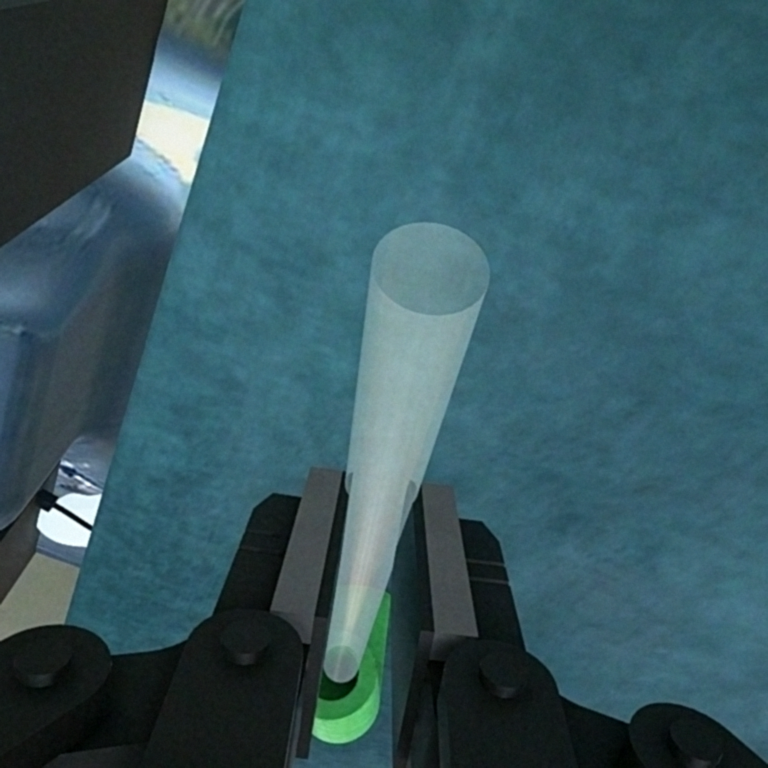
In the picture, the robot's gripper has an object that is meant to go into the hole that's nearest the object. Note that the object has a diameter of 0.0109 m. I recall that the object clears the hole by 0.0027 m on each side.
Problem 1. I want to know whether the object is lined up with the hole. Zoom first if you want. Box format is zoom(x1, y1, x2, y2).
zoom(260, 580, 410, 730)
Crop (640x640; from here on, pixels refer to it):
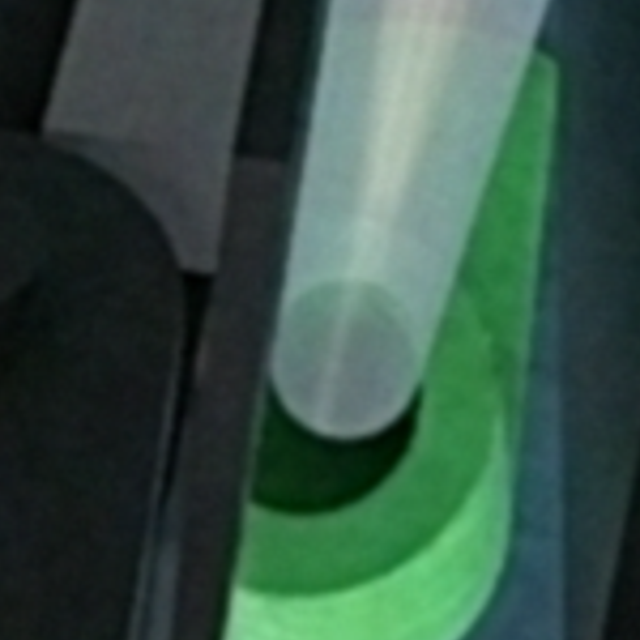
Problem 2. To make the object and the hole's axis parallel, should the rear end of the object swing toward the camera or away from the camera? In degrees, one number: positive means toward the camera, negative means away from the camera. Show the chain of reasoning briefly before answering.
Leading end at (346, 356)
50 mm back along its center line: (383, 193)
If it were straight, that would be at (289, 101)
The difference has a component of 110.2 px toward the camera
At about 16.42 px/mm, that's 110.2 / 16.42 = 6.7 mm
Its rear end leans asin(6.7 / 50) = 8° that way, so its leading end points away from the camera
=> -8
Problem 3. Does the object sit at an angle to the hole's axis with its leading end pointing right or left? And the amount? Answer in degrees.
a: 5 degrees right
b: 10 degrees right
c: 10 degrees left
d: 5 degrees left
d
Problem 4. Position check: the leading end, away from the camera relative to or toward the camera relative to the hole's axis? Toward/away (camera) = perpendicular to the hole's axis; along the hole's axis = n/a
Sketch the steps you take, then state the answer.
Leading end at (346, 356), hole at (308, 396)
Gap along the axis ≈ 4.3 mm
Pushed straight in, it lands at (350, 374)
Its miss has a component of 9.3 px away from the camera
Scale that way ≈ 13.89 px/mm
Offset = 9.3 / 13.89 = 0.7 mm
=> away
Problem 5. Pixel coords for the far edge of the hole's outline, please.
(282, 287)
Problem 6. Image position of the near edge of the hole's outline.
(335, 511)
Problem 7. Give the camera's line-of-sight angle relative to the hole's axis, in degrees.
17 degrees
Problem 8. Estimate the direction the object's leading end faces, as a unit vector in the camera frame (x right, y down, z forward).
[-0.09, 0.51, 0.85]
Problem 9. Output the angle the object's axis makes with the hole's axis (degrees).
9 degrees
